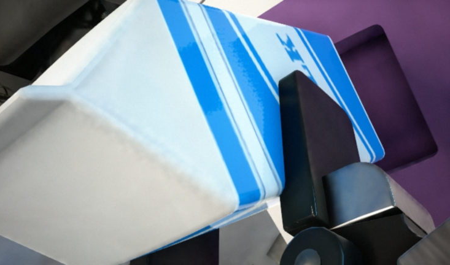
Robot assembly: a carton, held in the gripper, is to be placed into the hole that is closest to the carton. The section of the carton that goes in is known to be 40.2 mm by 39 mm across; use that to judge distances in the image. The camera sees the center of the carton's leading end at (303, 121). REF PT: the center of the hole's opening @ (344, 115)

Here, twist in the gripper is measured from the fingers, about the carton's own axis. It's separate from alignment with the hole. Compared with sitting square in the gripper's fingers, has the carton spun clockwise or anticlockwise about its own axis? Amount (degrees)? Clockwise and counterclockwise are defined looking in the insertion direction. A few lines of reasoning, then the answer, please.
Across its leading end, its midline runs from (277, 65) to (329, 180)
Square in the fingers, that would run from (277, 66) to (330, 180)
So it's rolled about 1° clockwise
Answer: clockwise, 1°
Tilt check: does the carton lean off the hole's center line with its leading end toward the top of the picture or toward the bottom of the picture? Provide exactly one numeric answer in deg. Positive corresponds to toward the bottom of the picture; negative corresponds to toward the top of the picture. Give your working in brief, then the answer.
Leading end at (303, 121)
50 mm back along its center line: (205, 132)
If it were straight, that would be at (207, 141)
The difference has a component of 9.0 px toward the top of the picture
At about 4.55 px/mm, that's 9.0 / 4.55 = 2.0 mm
Its rear end leans asin(2.0 / 50) = 2° that way, so its leading end points toward the bottom of the picture
Answer: 2
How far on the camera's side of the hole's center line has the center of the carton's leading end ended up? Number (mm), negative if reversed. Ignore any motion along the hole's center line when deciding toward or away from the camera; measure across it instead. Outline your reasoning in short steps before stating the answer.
Leading end at (303, 121), hole at (344, 115)
Gap along the axis ≈ 19.1 mm
Pushed straight in, it lands at (327, 117)
Its miss has a component of 17.4 px further from the camera
Scale that way ≈ 2.91 px/mm
Offset = 17.4 / 2.91 = 6.0 mm
Answer: -6.0
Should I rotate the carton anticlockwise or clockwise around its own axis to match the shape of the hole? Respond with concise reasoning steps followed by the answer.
Across its leading end, its midline runs from (277, 65) to (329, 180)
Matched to the hole, that would run from (280, 64) to (327, 181)
So it's rolled about 2° anticlockwise
Answer: clockwise
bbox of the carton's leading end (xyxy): [232, 34, 388, 202]
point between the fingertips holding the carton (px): (245, 138)
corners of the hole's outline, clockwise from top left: (264, 81), (378, 19), (441, 156), (314, 200)
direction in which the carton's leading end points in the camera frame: [0.57, -0.06, 0.82]
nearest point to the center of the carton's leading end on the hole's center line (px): (321, 119)
